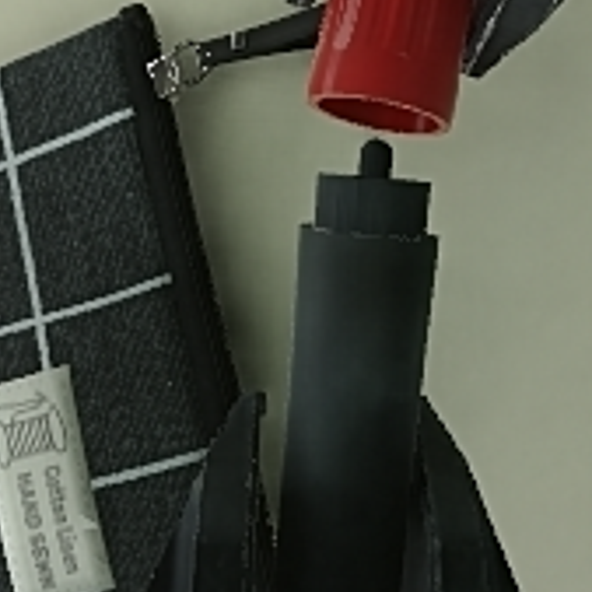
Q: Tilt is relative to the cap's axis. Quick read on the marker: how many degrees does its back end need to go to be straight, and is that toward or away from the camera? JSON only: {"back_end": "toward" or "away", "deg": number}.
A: {"back_end": "toward", "deg": 10}
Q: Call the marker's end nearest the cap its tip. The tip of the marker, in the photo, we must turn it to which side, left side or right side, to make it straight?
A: right
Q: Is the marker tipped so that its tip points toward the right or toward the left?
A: Its tip points toward the left.
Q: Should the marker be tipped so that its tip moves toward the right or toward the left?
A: Its tip should move toward the right.
